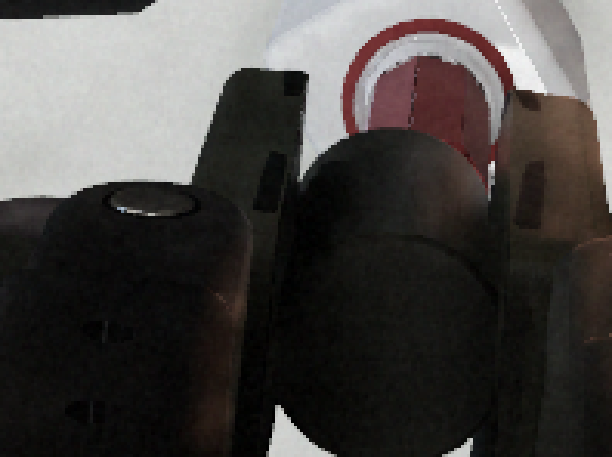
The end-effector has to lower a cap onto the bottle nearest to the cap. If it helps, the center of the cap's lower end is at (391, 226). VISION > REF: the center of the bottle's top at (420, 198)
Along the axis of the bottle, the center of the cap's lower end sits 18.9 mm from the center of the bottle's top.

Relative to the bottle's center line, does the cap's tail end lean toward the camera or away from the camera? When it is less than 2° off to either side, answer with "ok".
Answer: Toward

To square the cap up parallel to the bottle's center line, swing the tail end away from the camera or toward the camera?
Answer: Away

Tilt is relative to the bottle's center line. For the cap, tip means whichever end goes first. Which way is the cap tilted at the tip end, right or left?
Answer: Left

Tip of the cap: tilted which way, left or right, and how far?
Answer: 2° to the left

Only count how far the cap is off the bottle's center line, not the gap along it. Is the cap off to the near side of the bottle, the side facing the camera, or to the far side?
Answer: near

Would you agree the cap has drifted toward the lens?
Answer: Yes

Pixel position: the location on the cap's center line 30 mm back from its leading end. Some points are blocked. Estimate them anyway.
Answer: (388, 333)

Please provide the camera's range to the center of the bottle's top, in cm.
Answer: 21.5 cm

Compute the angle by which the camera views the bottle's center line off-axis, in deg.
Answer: 18°

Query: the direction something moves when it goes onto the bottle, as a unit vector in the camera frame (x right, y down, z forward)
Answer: [0.06, -0.22, 0.97]

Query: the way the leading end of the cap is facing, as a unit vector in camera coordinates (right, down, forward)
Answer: [0.03, -0.15, 0.99]

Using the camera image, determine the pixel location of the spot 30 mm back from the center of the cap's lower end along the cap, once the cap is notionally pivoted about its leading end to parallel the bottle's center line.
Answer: (373, 361)

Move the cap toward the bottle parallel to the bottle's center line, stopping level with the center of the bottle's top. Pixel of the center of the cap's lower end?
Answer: (399, 160)
